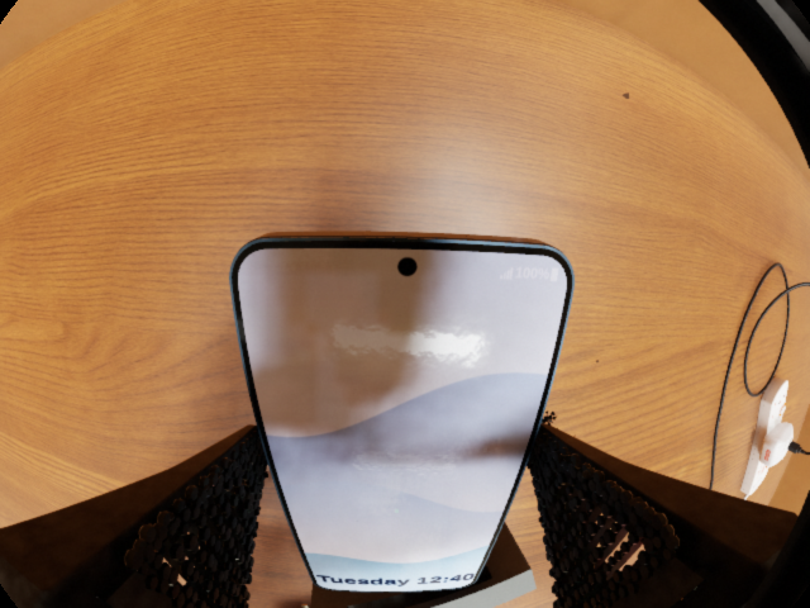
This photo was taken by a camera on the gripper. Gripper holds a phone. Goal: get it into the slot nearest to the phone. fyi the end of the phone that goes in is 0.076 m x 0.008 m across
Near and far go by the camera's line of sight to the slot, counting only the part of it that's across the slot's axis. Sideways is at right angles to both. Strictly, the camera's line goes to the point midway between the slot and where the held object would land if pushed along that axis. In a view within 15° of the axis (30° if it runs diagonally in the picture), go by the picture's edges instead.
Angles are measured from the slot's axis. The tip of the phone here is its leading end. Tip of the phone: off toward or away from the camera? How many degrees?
Away, 20°

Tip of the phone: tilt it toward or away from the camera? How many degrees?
Toward, 20°

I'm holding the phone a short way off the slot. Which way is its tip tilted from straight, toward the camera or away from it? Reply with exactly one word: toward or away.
away

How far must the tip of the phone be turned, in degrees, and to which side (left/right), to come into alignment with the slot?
14 degrees, right

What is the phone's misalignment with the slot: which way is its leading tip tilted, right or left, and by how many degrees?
Left, 14 degrees

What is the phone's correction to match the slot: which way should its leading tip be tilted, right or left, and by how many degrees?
Right, 14 degrees

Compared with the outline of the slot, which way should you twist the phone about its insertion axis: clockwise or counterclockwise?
Twist it counterclockwise.

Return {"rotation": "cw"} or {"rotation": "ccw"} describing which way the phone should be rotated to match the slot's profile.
{"rotation": "ccw"}

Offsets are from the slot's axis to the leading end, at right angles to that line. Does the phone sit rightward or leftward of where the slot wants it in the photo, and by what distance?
Leftward, 5.2 mm

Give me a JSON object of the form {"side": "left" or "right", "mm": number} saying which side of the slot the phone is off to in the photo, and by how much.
{"side": "left", "mm": 5.2}

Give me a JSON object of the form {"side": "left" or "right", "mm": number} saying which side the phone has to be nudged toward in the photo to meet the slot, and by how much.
{"side": "right", "mm": 5.2}
